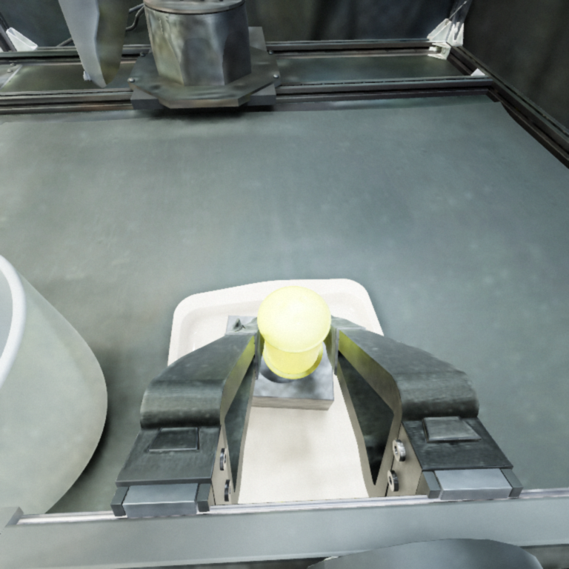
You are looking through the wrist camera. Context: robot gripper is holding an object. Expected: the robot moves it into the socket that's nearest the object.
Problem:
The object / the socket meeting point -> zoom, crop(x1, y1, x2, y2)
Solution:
crop(210, 270, 350, 410)
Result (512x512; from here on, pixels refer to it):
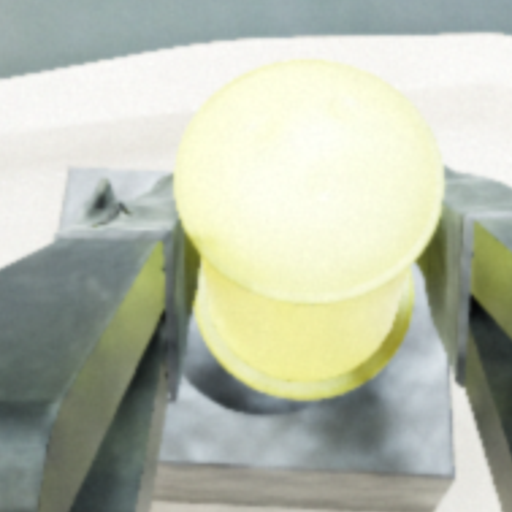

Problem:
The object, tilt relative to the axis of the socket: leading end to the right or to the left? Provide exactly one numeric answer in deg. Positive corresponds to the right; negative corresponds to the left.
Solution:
1

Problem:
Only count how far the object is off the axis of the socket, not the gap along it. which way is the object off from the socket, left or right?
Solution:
right

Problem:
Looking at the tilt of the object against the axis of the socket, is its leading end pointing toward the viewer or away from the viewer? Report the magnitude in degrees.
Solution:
away, 2 degrees

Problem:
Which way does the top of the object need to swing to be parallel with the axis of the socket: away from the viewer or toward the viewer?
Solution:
away

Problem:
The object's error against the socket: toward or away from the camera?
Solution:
Toward

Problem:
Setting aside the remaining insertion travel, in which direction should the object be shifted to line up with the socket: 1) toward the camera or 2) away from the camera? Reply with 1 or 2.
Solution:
2

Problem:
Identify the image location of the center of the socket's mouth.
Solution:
[266, 309]

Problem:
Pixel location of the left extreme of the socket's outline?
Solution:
[162, 301]

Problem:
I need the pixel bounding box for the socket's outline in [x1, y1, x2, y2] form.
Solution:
[162, 214, 371, 415]

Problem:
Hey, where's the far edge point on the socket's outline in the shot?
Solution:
[273, 214]

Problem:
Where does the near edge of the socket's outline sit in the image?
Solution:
[258, 415]

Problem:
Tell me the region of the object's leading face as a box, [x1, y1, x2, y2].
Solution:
[192, 188, 412, 401]

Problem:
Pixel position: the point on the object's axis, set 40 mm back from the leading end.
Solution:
[308, 176]

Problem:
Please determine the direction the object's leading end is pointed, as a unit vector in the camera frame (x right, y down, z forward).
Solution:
[0.00, 0.53, 0.85]

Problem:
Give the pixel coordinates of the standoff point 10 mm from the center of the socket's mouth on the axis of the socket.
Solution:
[267, 286]

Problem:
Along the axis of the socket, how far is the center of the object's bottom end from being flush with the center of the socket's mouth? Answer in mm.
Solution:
14 mm

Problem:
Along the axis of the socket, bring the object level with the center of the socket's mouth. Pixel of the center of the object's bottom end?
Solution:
[299, 322]

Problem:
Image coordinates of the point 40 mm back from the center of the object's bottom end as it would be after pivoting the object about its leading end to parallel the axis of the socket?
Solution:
[315, 165]
